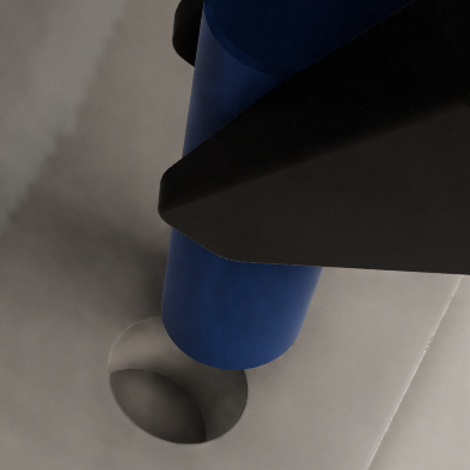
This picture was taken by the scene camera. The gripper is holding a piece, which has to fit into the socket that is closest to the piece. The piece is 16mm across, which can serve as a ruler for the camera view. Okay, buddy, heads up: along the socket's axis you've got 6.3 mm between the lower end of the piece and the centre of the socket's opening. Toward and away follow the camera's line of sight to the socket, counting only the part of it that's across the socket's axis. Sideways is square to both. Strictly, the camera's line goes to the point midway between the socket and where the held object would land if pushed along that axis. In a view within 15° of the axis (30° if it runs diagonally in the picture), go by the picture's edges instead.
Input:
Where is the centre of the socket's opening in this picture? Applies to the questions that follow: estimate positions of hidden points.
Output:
(178, 378)

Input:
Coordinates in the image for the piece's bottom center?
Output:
(231, 310)

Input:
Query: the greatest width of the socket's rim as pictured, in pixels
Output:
144 px

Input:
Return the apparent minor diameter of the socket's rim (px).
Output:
119 px

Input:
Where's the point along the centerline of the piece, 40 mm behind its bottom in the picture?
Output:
(289, 75)

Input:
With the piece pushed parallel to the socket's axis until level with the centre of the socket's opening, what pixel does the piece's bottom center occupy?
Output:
(211, 337)

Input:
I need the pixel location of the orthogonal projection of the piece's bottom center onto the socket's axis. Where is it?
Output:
(196, 353)

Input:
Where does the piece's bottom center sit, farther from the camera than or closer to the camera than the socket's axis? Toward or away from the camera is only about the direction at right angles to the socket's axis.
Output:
farther

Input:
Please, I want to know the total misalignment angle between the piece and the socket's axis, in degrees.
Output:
14 deg
